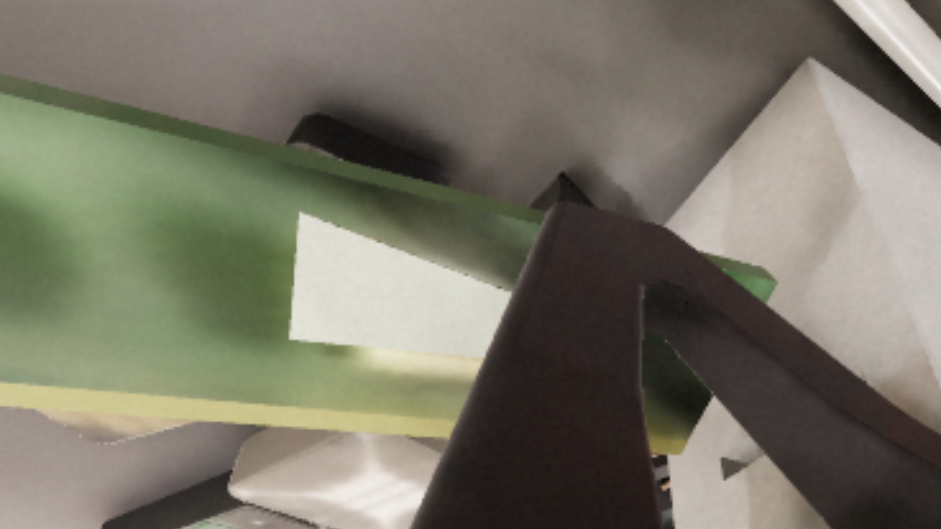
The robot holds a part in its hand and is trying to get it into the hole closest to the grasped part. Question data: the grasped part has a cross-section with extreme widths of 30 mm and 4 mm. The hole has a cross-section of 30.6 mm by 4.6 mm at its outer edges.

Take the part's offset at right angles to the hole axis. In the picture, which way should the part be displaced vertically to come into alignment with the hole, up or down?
Down

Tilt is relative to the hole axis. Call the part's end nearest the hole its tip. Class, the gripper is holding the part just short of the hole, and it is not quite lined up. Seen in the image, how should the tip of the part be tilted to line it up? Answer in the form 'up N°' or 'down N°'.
down 8°

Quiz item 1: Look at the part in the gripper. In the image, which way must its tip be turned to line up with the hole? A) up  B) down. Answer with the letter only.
B

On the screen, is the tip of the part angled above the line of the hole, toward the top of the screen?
Yes

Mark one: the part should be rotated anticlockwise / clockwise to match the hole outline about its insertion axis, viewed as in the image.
clockwise

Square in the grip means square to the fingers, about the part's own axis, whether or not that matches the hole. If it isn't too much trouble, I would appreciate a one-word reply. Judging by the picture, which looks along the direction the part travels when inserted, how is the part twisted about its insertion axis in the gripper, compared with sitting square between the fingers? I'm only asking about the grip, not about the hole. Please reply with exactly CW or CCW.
CCW
